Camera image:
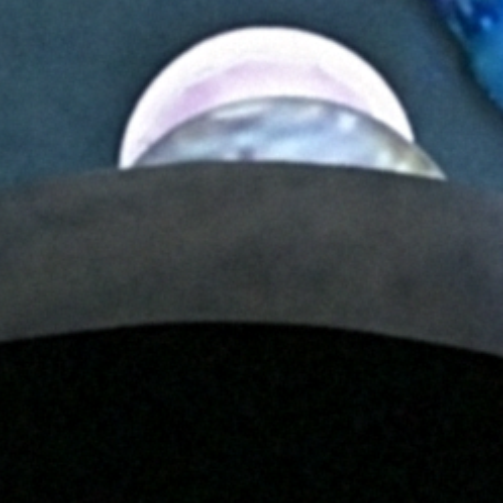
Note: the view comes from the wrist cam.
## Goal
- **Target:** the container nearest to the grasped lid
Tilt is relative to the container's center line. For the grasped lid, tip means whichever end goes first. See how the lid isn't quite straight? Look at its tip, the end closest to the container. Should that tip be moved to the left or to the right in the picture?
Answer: Left
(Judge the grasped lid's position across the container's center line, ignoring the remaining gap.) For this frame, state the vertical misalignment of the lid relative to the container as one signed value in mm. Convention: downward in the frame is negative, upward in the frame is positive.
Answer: -7.5 mm
